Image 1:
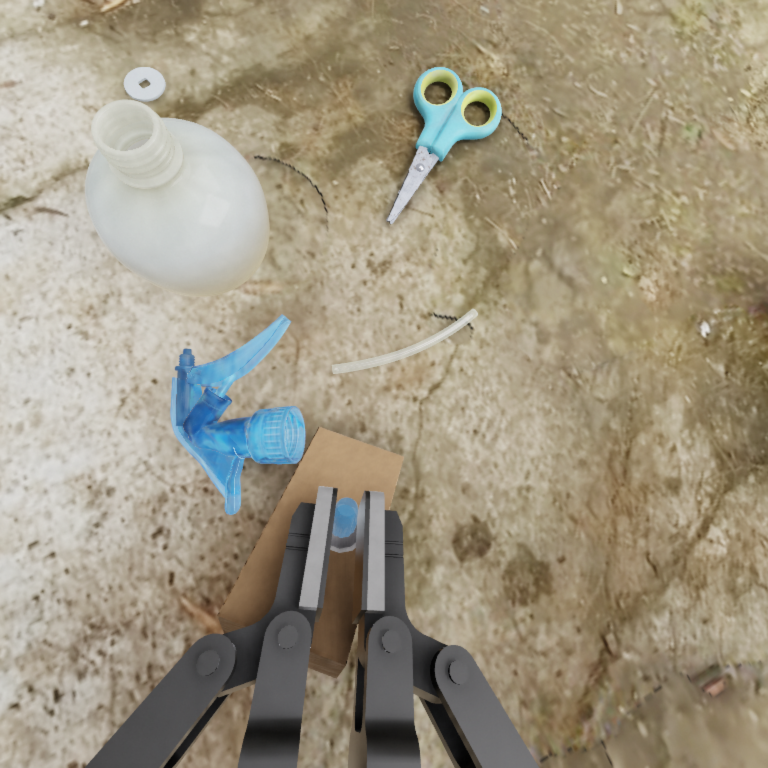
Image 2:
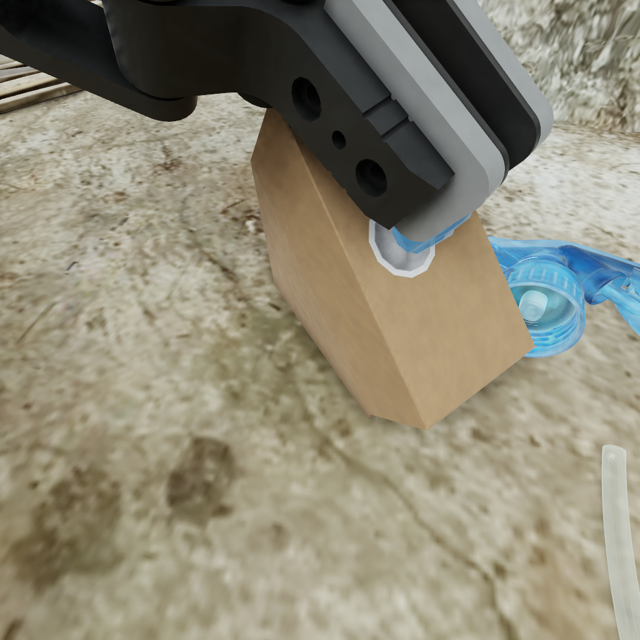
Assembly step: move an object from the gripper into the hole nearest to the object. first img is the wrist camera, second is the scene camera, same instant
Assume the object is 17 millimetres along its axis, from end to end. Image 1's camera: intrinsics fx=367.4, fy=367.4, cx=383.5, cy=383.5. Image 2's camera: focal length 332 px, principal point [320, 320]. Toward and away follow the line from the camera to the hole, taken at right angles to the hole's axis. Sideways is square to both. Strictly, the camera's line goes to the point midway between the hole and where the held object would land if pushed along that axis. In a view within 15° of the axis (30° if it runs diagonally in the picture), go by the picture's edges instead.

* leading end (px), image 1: [342, 524]
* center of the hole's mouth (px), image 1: [341, 527]
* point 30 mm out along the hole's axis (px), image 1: [351, 490]
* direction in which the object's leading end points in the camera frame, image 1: [-0.19, 0.66, 0.73]
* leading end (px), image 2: [410, 232]
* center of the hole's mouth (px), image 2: [403, 238]
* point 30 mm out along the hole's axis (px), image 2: [507, 179]
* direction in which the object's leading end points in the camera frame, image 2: [-0.34, 0.17, 0.93]
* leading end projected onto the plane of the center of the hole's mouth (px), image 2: [402, 237]
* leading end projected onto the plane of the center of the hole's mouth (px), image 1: [341, 527]
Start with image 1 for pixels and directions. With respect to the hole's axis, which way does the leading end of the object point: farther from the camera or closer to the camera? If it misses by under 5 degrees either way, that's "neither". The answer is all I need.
neither
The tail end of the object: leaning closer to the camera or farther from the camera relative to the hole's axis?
closer
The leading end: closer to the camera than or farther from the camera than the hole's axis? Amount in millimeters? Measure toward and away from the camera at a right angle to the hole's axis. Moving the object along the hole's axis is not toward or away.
0 mm
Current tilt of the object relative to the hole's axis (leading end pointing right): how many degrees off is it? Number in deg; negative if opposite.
0
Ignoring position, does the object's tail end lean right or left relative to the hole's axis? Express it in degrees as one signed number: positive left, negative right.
0
